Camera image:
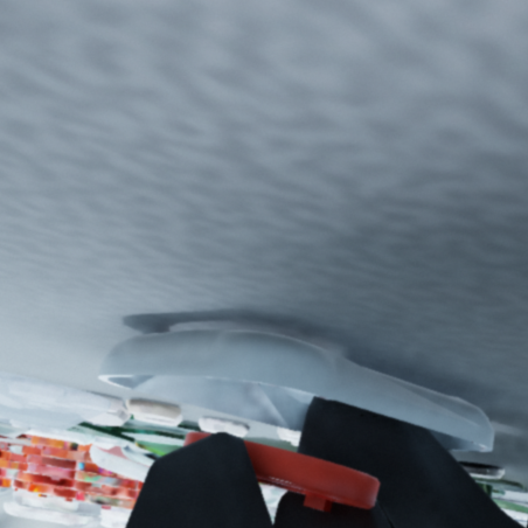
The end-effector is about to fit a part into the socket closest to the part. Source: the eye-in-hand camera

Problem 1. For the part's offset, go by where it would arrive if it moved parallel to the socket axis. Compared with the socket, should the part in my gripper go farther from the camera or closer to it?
It should go farther from the camera.
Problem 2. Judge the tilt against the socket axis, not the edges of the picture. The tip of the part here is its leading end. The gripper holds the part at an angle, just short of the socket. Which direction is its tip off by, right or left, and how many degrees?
Right, 6 degrees
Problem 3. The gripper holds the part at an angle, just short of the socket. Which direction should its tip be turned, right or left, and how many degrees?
Left, 6 degrees
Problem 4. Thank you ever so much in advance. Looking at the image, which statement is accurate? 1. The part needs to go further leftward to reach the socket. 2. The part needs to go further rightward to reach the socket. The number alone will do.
2
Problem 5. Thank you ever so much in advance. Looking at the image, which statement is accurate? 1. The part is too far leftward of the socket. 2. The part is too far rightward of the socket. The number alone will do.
1
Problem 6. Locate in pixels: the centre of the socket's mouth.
(306,413)
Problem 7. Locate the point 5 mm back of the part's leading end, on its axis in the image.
(271,491)
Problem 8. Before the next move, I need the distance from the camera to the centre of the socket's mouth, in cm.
12.3 cm
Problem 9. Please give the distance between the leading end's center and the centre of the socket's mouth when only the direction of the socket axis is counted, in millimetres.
6
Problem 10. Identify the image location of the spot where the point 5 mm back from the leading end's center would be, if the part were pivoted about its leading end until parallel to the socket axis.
(275,492)
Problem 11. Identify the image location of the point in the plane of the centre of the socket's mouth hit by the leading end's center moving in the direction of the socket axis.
(289,407)
